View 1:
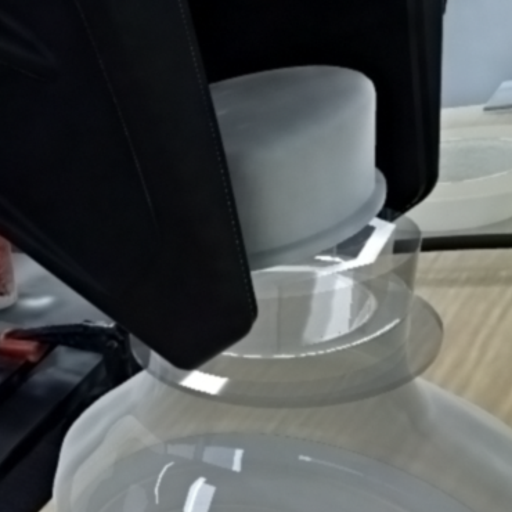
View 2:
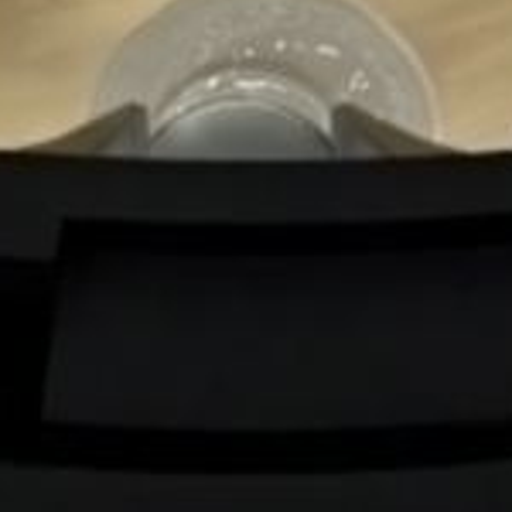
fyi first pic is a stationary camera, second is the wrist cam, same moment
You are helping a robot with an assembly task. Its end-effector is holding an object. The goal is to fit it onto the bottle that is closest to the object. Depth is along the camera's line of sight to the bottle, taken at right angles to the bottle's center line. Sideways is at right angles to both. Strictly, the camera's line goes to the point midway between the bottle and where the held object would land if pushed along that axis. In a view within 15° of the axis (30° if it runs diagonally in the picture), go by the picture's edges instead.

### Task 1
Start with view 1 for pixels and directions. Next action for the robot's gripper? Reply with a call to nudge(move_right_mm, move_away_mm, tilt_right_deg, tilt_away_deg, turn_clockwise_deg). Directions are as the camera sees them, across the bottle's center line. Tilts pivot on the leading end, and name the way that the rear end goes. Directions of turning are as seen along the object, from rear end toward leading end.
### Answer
nudge(4.3, -3.0, 3, 4, 0)

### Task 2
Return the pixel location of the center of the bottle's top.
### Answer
(265, 241)

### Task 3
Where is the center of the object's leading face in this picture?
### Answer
(221, 215)

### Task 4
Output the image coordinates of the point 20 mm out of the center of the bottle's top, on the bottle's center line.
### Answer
(266, 55)

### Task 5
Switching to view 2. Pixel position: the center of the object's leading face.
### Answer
(238, 197)

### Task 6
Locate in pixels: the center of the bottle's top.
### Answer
(240, 159)

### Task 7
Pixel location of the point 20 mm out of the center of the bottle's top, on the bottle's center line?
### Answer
(227, 168)

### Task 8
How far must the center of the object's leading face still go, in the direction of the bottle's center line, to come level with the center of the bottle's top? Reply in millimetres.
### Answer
2.6 mm

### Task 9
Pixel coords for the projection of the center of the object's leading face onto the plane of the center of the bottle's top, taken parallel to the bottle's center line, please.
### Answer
(240, 195)

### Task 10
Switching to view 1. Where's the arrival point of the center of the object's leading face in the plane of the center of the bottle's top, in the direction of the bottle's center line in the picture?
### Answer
(221, 235)

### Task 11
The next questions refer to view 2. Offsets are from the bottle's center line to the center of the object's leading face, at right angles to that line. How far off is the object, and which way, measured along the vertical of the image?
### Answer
5.2 mm toward the bottom

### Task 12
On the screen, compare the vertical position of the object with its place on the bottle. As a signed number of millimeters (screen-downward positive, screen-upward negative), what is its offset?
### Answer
+5.2 mm
